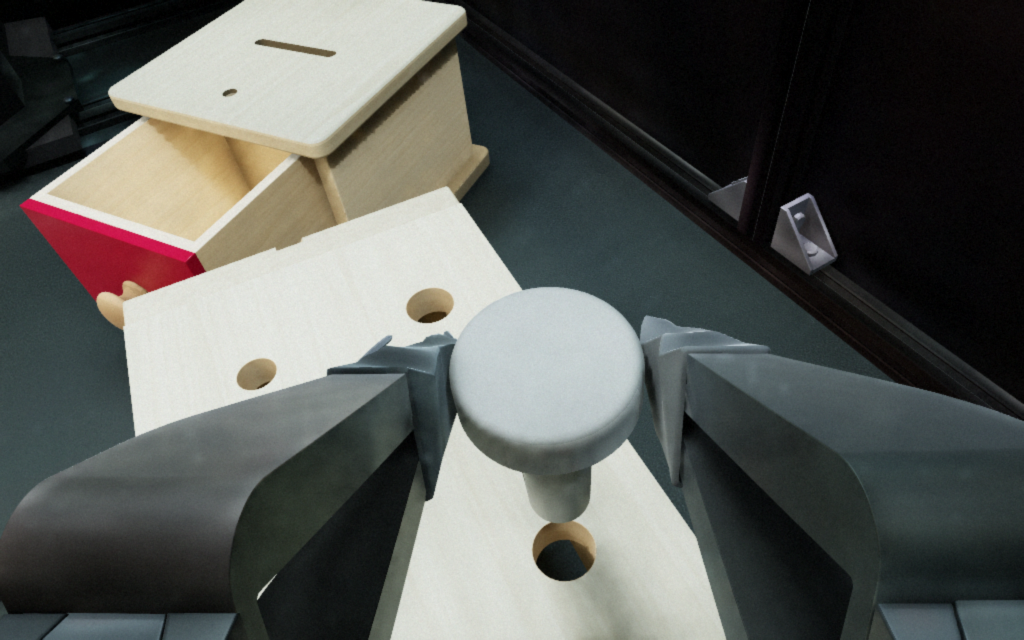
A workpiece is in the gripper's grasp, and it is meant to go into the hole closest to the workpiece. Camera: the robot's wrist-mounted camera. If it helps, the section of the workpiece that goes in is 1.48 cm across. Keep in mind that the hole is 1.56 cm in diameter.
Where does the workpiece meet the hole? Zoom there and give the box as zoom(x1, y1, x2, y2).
zoom(380, 270, 750, 640)
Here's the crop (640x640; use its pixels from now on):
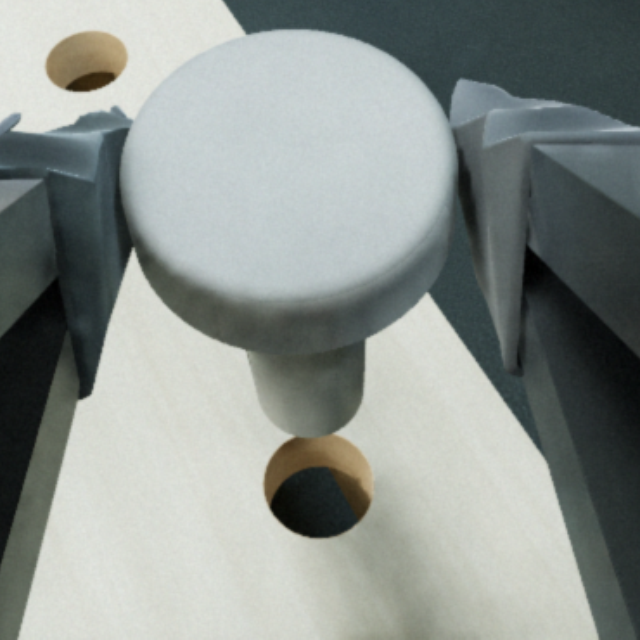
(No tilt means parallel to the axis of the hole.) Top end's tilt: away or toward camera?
toward
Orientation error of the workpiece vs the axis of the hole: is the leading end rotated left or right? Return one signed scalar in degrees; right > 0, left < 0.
1
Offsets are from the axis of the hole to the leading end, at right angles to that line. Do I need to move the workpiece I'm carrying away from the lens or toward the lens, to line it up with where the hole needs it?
I need to move it toward the lens.
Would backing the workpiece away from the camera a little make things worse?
Yes
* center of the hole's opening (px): (318, 483)
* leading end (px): (310, 387)
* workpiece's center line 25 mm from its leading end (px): (300, 298)
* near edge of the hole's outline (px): (322, 538)
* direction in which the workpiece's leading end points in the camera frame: [0.10, 0.62, 0.78]
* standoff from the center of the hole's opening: 1.77 cm
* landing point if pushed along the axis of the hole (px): (314, 444)
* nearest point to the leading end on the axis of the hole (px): (314, 428)
